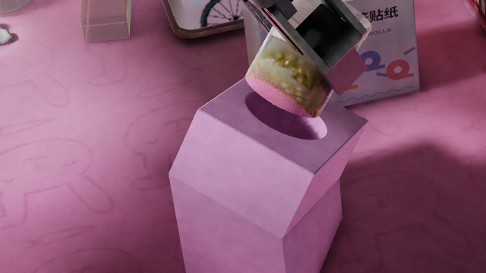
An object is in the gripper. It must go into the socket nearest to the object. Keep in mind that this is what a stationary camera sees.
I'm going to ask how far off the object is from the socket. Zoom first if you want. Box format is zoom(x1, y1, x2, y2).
zoom(170, 0, 370, 200)
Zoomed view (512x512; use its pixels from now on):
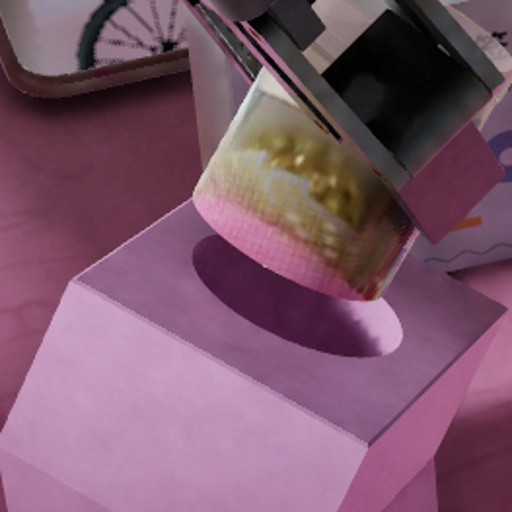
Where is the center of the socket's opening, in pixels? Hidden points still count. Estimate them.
[297, 294]
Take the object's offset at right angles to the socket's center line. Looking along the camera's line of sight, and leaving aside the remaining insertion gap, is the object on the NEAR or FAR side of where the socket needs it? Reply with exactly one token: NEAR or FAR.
FAR
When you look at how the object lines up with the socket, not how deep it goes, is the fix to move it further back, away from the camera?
No
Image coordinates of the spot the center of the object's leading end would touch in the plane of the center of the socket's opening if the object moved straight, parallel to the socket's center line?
[274, 271]
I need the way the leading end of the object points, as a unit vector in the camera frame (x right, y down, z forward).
[-0.47, 0.83, 0.31]
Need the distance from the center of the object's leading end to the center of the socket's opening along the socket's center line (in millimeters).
7.5
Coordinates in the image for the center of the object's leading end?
[287, 245]
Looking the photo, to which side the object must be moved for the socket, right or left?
Right
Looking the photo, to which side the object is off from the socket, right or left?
Left
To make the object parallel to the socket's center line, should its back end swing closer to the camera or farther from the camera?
Closer
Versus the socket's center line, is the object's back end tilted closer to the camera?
No
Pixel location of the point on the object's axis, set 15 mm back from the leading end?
[318, 191]
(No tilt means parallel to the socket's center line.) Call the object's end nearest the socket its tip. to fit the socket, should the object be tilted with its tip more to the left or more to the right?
right
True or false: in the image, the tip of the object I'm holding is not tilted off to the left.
False
